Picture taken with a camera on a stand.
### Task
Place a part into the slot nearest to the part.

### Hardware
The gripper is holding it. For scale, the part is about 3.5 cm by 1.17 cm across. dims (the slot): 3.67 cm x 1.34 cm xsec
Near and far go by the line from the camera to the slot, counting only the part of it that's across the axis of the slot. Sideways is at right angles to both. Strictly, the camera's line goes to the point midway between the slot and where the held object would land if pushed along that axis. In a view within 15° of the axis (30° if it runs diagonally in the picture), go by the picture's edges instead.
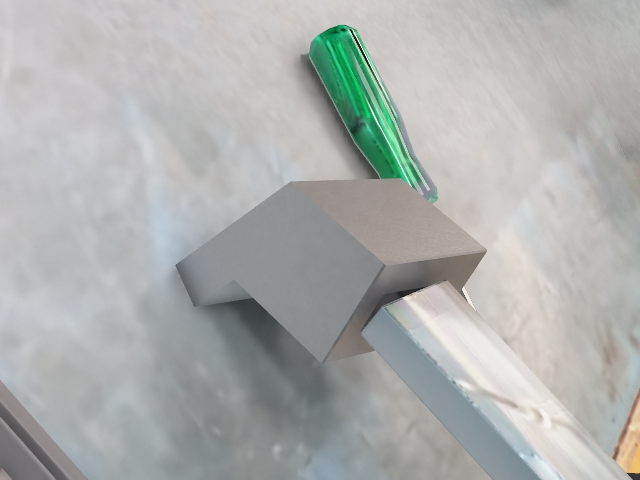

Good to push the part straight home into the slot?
Not yet. Swing the part's rear end 6 degrees up in the image and 6 degrees closer to the camera, pivoting on its leading end. Turn it 6 degrees clockwise, as seen from its rear end. Shift the part 9.2 mm farther from the camera. Then slide it straight in.

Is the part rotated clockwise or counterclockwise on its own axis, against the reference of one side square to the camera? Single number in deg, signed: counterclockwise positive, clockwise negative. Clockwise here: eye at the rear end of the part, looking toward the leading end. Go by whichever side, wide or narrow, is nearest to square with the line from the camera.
31
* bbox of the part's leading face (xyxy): [356, 277, 446, 331]
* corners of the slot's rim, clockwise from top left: (383, 294), (449, 282), (425, 318), (359, 332)
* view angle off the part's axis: 76 degrees
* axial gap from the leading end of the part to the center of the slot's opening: 2.1 mm
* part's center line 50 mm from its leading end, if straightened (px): (539, 425)
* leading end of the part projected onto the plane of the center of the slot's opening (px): (397, 298)
